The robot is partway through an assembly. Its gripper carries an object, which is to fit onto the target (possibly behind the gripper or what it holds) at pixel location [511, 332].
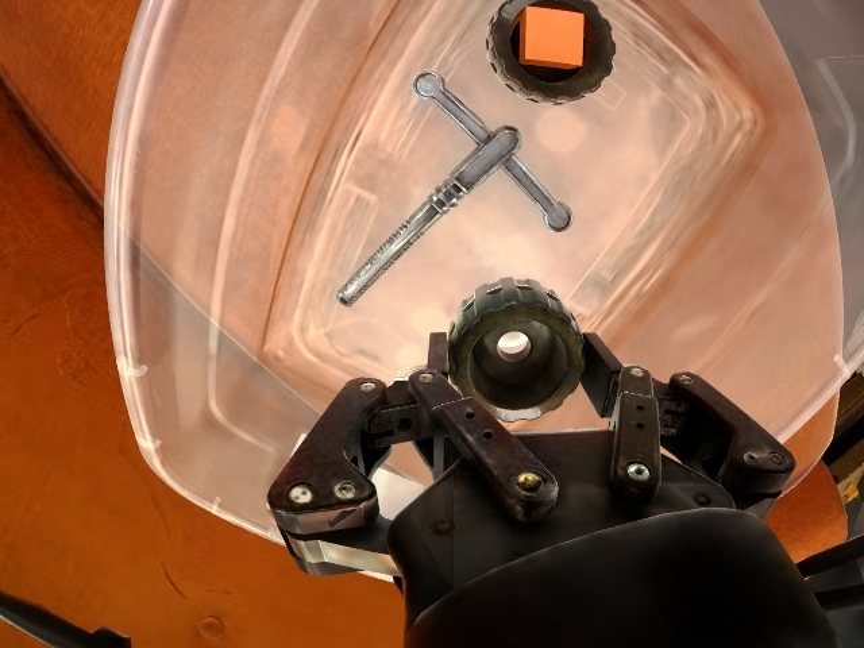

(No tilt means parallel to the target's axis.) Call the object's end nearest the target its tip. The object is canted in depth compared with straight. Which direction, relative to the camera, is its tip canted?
Away from the camera

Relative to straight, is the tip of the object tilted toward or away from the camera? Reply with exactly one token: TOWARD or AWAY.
AWAY

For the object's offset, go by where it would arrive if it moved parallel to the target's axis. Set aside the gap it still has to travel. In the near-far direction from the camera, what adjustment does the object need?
Move it farther from the camera.

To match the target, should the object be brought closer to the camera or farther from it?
Farther

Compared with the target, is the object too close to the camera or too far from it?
Too close
